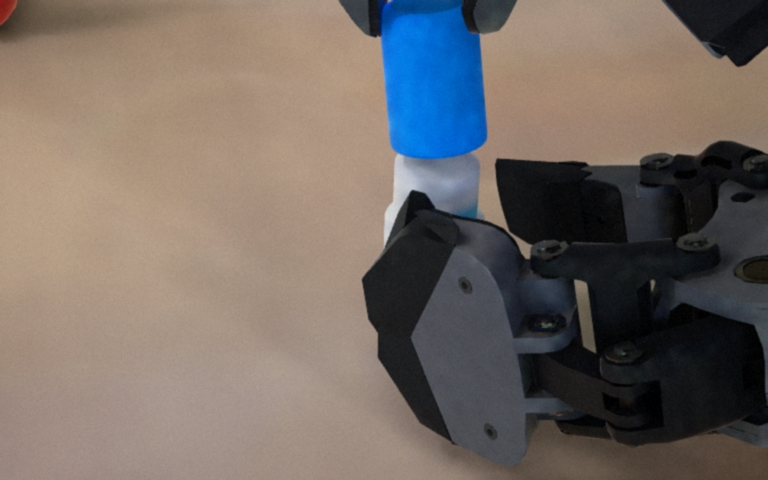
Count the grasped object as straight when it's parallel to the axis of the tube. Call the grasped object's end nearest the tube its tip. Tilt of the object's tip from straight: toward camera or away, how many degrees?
Toward, 9°

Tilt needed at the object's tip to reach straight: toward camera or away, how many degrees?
Away, 9°

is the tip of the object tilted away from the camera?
no

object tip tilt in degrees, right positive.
7

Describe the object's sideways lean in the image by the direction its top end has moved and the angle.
Left, 7°

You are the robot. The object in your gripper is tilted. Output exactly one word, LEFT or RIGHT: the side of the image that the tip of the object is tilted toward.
RIGHT
